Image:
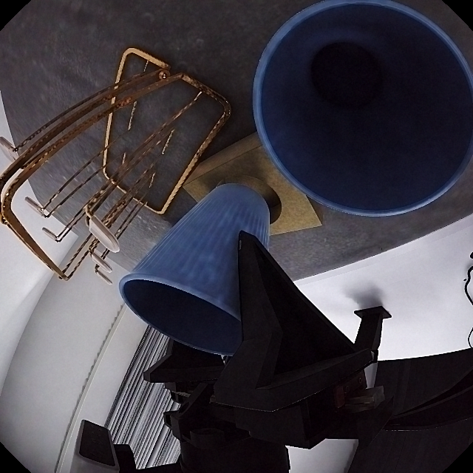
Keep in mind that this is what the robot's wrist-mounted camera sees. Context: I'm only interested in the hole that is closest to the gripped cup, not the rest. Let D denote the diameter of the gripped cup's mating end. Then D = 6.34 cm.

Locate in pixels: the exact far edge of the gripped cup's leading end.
(227, 233)

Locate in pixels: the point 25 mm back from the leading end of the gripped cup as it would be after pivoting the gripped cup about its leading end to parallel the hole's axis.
(227, 234)

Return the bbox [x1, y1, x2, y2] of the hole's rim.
[215, 174, 281, 226]

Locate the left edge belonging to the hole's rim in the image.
(215, 189)

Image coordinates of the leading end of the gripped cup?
(237, 211)

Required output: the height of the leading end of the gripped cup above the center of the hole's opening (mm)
17.9

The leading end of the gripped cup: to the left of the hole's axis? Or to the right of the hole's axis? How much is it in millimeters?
4.9 mm left

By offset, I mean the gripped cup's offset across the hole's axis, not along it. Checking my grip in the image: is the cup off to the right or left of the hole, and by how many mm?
Left, 4.9 mm

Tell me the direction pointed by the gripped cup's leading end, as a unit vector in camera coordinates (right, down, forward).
[0.27, -0.65, 0.71]

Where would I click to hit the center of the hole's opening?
(247, 203)

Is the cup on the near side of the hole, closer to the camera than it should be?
Yes

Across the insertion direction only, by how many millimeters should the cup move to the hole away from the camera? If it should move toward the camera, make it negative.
+4.3 mm

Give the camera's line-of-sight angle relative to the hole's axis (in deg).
47

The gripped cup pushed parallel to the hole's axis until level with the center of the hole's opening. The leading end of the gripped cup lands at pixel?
(243, 198)

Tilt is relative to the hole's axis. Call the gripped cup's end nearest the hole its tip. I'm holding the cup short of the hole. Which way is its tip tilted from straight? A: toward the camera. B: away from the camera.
B
